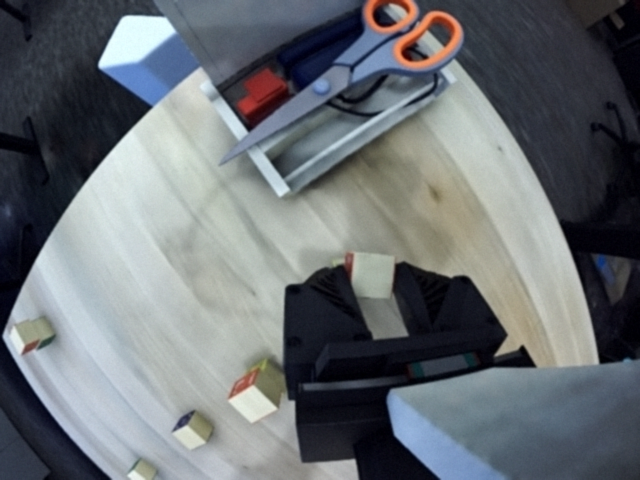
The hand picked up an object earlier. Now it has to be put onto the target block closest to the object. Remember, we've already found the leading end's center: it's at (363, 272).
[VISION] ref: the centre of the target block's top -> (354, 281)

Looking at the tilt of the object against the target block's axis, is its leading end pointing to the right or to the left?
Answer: left
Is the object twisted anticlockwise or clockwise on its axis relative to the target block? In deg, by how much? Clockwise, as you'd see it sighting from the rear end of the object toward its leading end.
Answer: 6° clockwise
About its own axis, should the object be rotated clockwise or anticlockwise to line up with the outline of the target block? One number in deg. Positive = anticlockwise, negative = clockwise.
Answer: 6
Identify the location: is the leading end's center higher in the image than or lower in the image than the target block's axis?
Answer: higher
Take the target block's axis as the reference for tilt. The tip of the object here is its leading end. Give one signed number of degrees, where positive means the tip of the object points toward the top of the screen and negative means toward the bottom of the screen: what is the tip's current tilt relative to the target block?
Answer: -4
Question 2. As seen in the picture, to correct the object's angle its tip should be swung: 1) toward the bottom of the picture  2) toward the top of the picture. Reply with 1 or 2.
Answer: 2
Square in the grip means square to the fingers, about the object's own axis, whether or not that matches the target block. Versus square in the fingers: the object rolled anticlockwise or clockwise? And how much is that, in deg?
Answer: 6° clockwise
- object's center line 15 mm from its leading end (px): (368, 274)
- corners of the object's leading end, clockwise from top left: (345, 251), (383, 254), (380, 291), (342, 289)
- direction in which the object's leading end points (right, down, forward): [-0.08, 0.01, 1.00]
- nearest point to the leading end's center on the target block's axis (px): (355, 281)
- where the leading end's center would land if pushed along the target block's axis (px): (362, 271)
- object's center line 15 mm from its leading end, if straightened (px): (367, 275)
